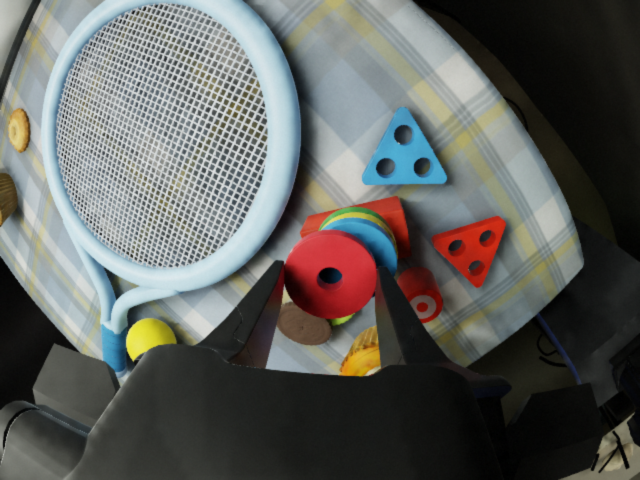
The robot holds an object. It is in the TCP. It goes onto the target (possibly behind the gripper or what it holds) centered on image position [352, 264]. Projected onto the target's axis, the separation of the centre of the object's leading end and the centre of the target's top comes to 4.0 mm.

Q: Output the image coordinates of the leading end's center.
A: [330, 272]
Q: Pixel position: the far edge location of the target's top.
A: [347, 301]
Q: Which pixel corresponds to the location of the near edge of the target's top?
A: [358, 222]
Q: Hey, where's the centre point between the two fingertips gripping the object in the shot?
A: [327, 270]
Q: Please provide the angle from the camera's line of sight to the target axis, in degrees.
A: 28
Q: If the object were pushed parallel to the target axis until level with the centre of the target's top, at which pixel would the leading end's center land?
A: [331, 268]
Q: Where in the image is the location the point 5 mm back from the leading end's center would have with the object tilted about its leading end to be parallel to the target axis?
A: [329, 277]
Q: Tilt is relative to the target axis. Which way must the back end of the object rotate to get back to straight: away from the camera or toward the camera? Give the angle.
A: Away from the camera, 5°
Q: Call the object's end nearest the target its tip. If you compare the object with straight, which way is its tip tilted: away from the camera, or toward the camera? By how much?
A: Away from the camera, 5 degrees
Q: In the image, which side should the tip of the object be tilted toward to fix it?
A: Right
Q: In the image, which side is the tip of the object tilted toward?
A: Left
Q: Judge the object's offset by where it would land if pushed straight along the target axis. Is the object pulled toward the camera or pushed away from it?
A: pushed
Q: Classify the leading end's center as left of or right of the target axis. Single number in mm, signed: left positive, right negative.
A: 10.1
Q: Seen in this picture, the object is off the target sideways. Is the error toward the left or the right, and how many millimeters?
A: Toward the left, 10.1 mm
